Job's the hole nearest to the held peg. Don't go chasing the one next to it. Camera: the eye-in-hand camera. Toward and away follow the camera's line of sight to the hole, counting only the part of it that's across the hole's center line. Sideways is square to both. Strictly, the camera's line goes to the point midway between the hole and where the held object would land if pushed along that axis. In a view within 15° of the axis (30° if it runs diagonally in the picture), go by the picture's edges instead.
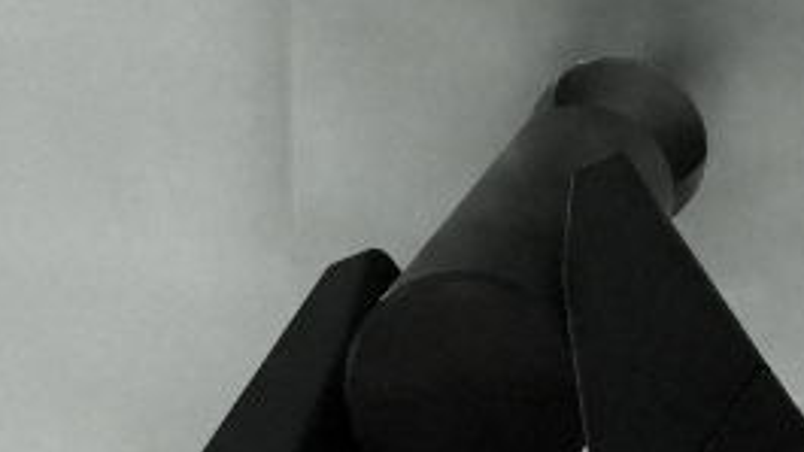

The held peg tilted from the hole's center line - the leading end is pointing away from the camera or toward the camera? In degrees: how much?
Away, 1 degree

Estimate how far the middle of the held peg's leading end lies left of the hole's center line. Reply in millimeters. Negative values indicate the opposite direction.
+0.4

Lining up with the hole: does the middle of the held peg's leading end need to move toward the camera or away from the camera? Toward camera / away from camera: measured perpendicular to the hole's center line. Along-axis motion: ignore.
Toward

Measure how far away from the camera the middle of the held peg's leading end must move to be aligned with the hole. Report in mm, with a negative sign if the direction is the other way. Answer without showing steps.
-2.3

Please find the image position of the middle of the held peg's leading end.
(585, 191)

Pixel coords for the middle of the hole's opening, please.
(616, 146)

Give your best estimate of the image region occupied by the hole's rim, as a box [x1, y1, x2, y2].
[527, 57, 705, 232]

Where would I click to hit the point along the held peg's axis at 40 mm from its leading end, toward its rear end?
(495, 346)

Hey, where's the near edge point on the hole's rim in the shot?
(659, 69)

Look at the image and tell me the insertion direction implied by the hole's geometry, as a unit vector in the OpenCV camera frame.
[0.15, -0.15, 0.98]

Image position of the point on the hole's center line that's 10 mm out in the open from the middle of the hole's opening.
(600, 175)

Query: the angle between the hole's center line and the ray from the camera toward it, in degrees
17 degrees

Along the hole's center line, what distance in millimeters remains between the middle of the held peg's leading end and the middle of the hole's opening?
9.2 mm

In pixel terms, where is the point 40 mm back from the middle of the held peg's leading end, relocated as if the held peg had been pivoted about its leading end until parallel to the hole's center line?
(489, 359)

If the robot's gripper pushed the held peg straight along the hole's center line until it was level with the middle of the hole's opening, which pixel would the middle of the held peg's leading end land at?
(600, 164)
